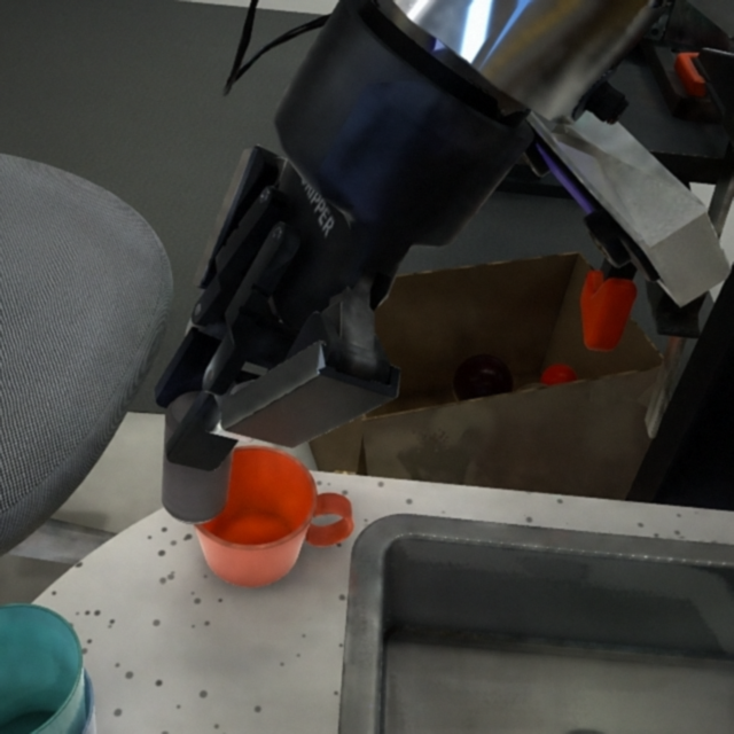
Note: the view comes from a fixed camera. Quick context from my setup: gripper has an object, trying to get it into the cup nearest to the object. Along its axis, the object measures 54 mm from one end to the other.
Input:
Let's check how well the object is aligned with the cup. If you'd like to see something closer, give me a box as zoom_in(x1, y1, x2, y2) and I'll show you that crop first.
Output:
zoom_in(0, 280, 430, 710)
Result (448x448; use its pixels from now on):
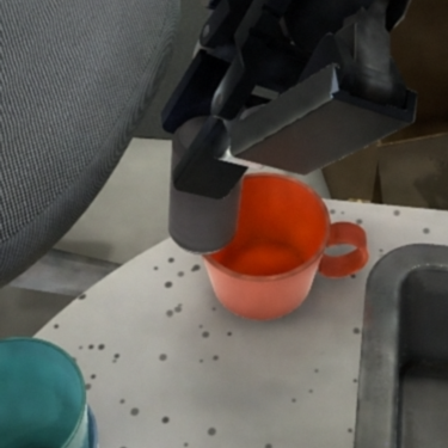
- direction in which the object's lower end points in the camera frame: [-0.18, 0.77, 0.61]

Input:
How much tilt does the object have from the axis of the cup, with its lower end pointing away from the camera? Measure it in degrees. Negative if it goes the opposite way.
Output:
-5

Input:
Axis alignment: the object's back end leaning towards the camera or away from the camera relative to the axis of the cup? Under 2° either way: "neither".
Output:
away
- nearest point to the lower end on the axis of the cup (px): (263, 211)
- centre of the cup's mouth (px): (263, 223)

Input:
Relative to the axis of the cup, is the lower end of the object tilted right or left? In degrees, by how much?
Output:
left, 5°

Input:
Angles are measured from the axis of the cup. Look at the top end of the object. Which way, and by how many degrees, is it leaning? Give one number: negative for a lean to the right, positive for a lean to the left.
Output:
-5°
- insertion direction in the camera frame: [-0.09, 0.72, 0.69]
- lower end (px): (202, 232)

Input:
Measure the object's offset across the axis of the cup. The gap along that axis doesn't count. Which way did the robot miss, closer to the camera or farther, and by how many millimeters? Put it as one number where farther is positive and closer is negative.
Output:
-9.5 mm

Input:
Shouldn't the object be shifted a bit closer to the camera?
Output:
No
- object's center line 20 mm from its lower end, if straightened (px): (200, 201)
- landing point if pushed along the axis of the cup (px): (203, 244)

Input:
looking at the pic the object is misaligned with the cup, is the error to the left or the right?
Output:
to the left

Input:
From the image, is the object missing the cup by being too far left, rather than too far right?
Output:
Yes
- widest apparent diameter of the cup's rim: 126 px
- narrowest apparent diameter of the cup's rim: 100 px
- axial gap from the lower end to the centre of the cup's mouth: 7.9 mm
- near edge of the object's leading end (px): (202, 256)
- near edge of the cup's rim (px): (265, 275)
